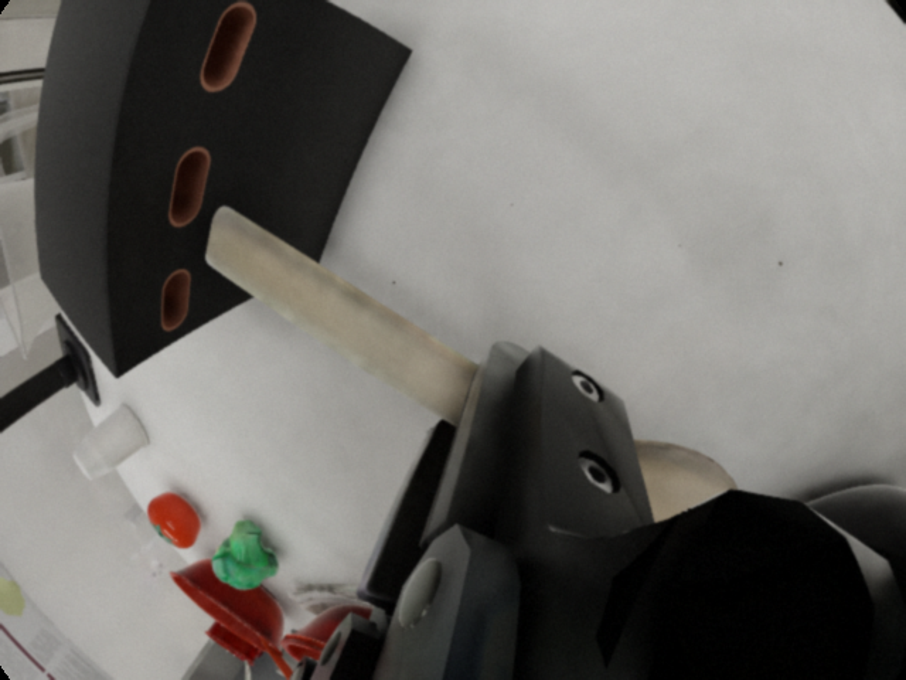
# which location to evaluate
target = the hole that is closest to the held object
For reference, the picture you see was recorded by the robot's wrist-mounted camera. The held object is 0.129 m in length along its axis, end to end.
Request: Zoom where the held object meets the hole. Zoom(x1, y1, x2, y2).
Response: zoom(150, 100, 460, 410)
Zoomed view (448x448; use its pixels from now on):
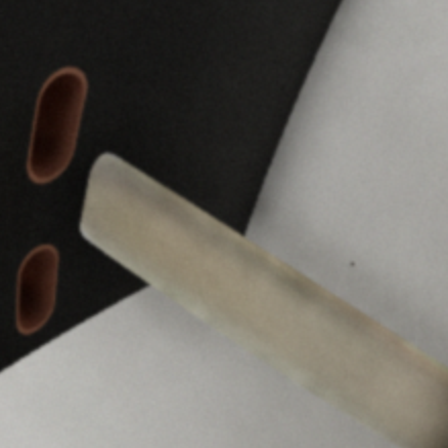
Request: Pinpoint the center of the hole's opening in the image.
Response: (56, 126)
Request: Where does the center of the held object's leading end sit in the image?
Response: (93, 193)
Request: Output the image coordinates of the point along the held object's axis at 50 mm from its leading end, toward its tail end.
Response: (405, 399)
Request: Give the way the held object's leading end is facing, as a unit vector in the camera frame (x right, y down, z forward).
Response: [-0.85, -0.53, -0.05]
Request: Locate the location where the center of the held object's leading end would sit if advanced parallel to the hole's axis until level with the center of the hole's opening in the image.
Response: (59, 169)
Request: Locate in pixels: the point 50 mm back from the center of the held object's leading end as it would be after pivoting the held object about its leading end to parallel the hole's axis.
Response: (404, 402)
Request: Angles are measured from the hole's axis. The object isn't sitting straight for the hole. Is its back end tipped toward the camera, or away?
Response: Away
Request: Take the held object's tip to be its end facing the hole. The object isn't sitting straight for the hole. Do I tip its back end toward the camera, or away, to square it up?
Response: Toward
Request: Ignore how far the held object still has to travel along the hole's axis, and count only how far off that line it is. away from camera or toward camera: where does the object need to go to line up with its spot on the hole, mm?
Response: toward camera, 5.6 mm
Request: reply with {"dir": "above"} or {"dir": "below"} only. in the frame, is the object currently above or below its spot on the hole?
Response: {"dir": "below"}
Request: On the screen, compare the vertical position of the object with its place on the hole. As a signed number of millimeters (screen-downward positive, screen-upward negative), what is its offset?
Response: +4.5 mm
